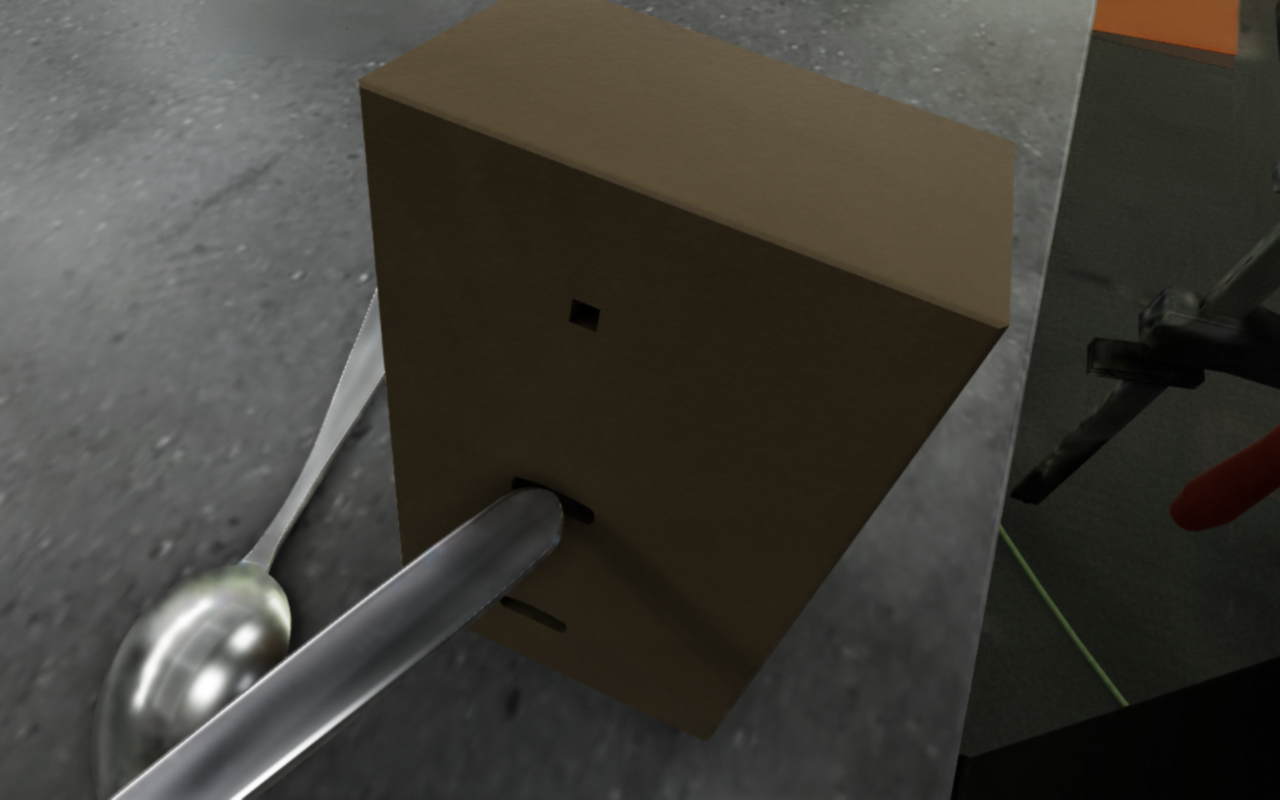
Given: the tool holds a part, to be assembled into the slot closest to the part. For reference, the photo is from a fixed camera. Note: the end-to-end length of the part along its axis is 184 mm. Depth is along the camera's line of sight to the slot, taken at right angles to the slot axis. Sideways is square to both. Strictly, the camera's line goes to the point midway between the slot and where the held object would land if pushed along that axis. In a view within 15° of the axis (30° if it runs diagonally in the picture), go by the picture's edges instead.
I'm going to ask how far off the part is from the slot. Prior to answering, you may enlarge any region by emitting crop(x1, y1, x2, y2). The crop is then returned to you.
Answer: crop(270, 320, 710, 760)
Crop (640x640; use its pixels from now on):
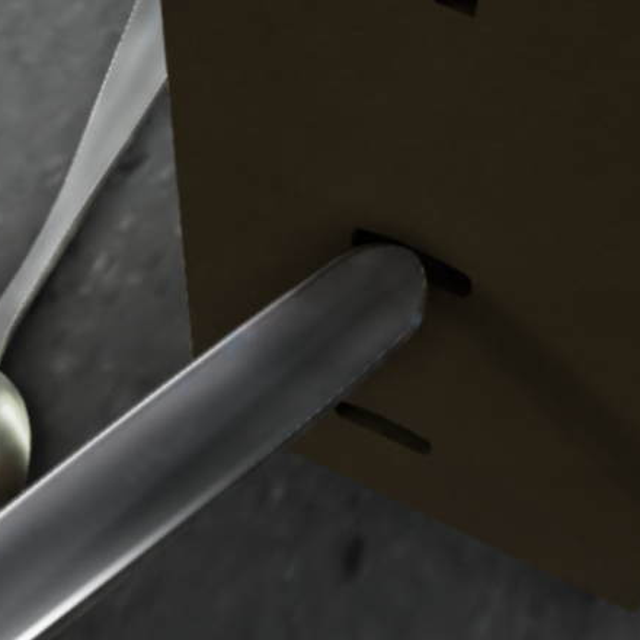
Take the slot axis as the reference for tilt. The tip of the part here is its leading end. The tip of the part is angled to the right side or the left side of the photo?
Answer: It is angled to the right side.
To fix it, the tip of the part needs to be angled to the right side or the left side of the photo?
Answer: It needs to be angled to the left side.
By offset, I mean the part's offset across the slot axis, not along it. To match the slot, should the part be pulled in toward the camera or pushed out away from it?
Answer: Pushed out
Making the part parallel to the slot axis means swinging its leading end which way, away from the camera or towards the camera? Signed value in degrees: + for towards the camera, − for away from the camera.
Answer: -14.8
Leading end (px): [415, 258]
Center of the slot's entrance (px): [411, 261]
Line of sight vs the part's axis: 72.3°
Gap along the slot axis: 1.1 mm
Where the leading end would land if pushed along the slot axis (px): [420, 250]
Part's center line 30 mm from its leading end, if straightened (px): [245, 543]
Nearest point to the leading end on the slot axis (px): [406, 269]
